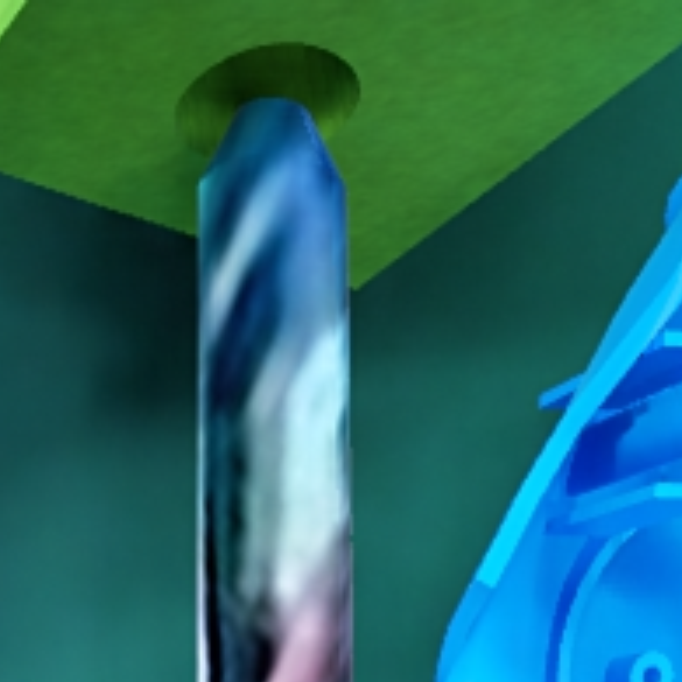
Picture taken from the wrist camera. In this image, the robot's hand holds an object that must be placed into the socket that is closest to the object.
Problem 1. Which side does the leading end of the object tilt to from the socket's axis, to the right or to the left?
right

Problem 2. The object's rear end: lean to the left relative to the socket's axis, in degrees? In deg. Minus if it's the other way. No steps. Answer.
+9

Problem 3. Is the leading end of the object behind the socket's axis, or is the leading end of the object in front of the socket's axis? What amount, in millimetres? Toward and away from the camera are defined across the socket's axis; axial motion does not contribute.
1.9 mm in front

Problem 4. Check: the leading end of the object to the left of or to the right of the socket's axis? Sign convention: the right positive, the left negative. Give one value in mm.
+0.3

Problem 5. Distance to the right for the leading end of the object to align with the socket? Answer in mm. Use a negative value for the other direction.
-0.3

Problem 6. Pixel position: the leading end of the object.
[272, 116]

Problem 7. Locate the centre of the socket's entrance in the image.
[267, 108]

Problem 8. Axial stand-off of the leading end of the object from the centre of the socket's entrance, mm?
1.9 mm

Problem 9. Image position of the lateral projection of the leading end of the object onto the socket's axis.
[270, 132]

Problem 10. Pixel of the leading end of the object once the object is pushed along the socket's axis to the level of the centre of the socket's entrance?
[268, 91]
